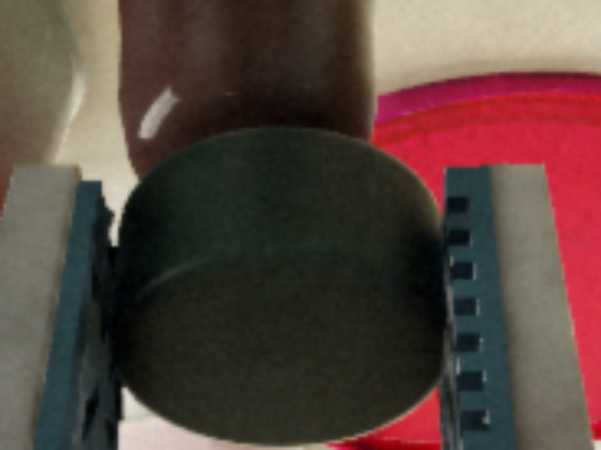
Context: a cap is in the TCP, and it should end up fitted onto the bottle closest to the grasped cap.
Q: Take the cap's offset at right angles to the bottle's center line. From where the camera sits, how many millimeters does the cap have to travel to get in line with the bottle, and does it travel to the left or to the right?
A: 3.2 mm, to the left
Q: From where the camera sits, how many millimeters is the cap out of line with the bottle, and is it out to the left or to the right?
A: 3.2 mm, to the right
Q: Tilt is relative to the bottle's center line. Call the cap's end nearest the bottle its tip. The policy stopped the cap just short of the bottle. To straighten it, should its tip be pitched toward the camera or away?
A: Its tip should be pitched toward the camera.
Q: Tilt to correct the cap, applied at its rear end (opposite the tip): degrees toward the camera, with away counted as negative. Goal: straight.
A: -4°
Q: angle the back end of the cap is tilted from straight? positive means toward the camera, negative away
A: +4°
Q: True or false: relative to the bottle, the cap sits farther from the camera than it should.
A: False
